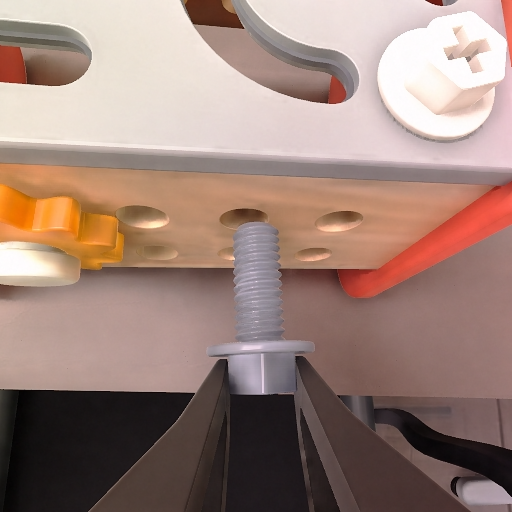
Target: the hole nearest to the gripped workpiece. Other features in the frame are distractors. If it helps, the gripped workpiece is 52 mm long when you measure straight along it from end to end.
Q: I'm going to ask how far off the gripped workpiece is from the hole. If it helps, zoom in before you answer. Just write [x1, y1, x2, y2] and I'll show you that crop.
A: [110, 100, 400, 390]
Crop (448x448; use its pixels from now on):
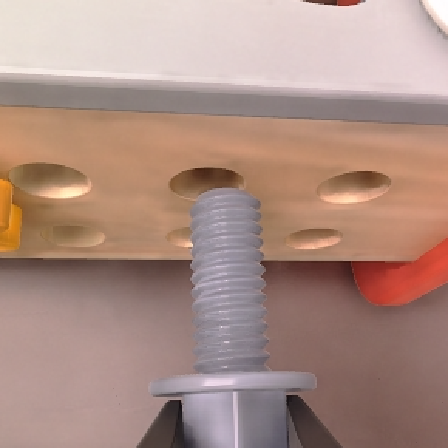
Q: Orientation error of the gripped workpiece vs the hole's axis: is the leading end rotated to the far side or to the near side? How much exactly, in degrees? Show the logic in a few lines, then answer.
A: If it were straight, the gripped workpiece would be seen about 65° from end-on
It's seen about 68° from end-on
Its tail end leans 68 - 65 = 3° to the far side, so its leading end points to the near side
Final answer: Near side, 3 degrees
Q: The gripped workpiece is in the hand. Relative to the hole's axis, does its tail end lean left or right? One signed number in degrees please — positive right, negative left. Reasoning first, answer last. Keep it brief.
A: Leading end at (227, 199)
50 mm back along its center line: (237, 438)
If it were straight, that would be at (235, 439)
The difference has a component of 2.2 px right
At about 5.23 px/mm, that's 2.2 / 5.23 = 0.4 mm
Its tail end leans asin(0.4 / 50) = 0° that way
Final answer: 0
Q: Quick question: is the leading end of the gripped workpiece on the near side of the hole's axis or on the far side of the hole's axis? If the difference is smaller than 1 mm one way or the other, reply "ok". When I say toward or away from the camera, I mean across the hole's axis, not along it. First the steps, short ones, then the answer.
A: Leading end at (227, 199), hole at (207, 185)
Gap along the axis ≈ 4.8 mm
Pushed straight in, it lands at (226, 179)
Its miss has a component of 4.7 px to the near side
Scale that way ≈ 1.99 px/mm
Offset = 4.7 / 1.99 = 2.4 mm
Final answer: Near side
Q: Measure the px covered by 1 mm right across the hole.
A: 4.4
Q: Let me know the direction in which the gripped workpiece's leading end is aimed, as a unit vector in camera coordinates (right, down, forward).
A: [-0.04, -0.95, 0.31]
